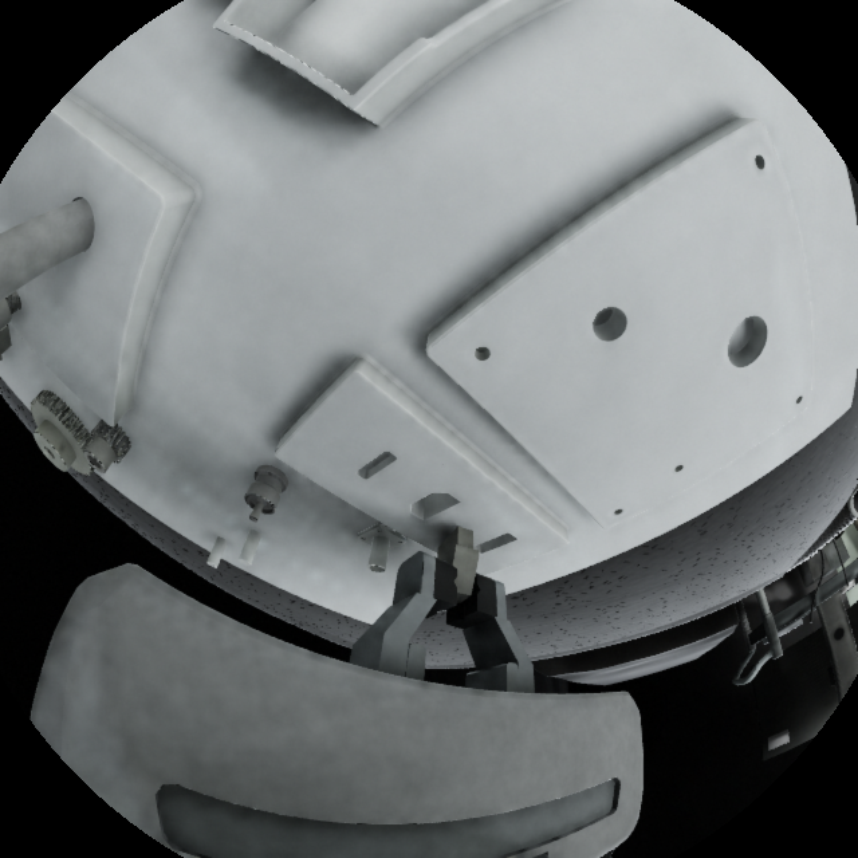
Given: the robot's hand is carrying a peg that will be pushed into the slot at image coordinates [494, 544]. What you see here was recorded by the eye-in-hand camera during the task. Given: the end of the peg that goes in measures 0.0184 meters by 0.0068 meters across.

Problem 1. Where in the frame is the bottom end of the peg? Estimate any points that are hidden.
(454, 539)

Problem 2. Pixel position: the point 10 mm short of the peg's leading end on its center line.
(454, 561)

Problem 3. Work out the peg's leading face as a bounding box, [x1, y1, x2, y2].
[437, 526, 473, 552]

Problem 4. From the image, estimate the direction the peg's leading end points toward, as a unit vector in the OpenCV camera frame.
[0.07, -0.62, 0.78]

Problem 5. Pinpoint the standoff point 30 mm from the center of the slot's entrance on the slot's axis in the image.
(496, 610)

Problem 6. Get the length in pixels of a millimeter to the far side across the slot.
1.1

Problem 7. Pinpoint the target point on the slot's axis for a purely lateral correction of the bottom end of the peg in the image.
(494, 548)

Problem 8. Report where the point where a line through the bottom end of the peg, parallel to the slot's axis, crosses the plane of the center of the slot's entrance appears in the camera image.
(455, 535)

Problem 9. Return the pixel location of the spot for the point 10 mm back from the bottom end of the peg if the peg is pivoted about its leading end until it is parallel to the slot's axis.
(454, 561)

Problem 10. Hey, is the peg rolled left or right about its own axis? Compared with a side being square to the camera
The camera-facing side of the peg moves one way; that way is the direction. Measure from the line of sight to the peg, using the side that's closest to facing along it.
Right

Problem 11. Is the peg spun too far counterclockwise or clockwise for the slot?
Counterclockwise

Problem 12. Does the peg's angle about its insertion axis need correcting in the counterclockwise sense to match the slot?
No.

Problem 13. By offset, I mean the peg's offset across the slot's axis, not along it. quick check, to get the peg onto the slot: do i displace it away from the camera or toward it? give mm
away from the camera, 8.3 mm

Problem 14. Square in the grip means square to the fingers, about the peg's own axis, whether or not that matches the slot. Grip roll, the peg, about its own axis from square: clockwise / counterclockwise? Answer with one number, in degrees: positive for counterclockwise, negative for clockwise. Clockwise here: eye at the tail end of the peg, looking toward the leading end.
11
